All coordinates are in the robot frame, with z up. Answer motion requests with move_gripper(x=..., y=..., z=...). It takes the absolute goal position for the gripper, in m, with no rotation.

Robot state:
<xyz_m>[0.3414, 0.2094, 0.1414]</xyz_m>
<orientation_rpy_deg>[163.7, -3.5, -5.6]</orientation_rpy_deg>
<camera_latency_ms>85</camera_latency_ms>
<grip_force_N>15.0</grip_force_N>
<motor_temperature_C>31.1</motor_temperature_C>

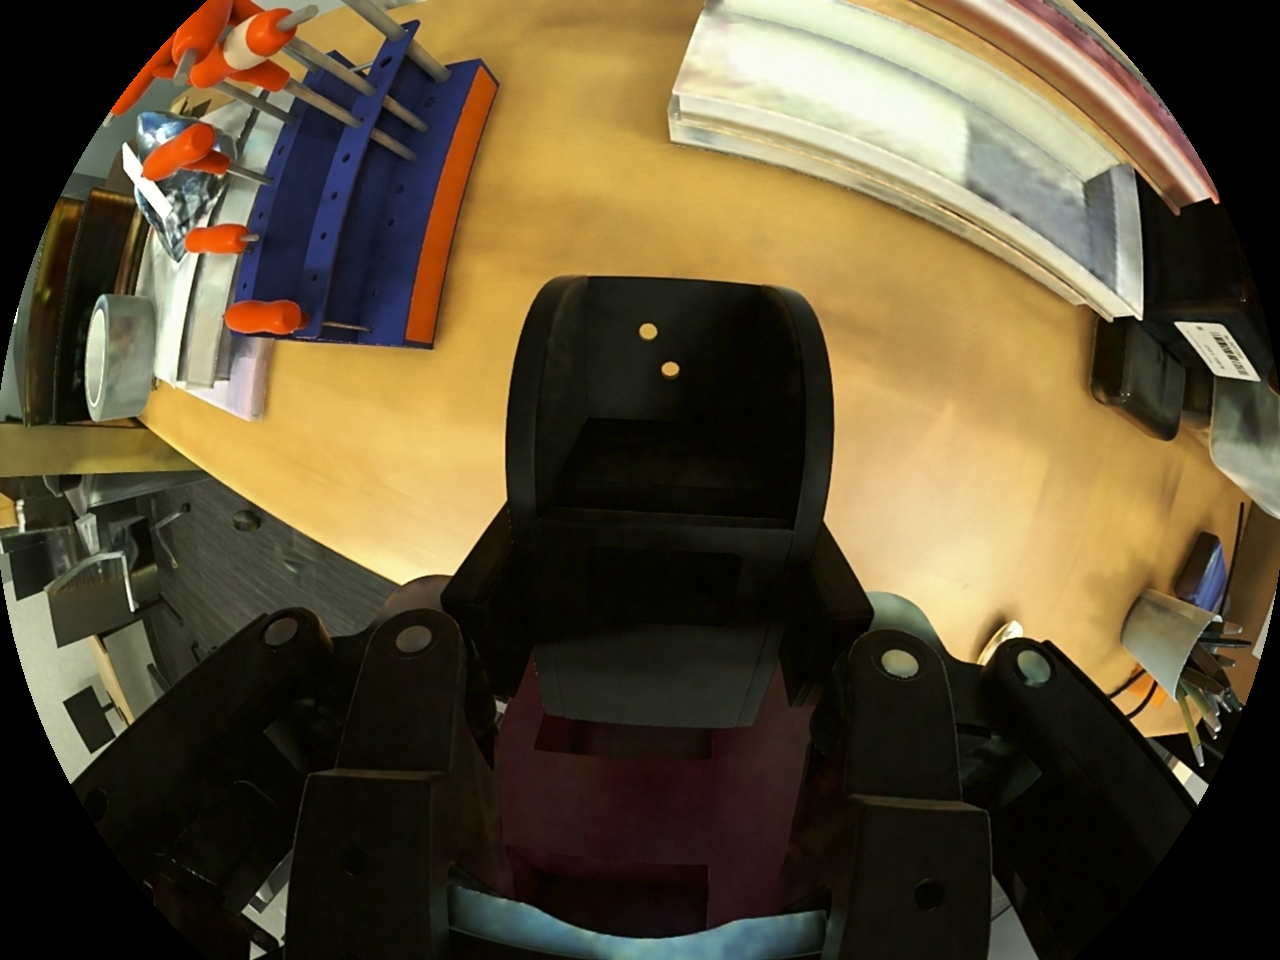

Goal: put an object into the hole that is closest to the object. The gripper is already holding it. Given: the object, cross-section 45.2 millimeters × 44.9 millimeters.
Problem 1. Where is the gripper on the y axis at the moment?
0.2094
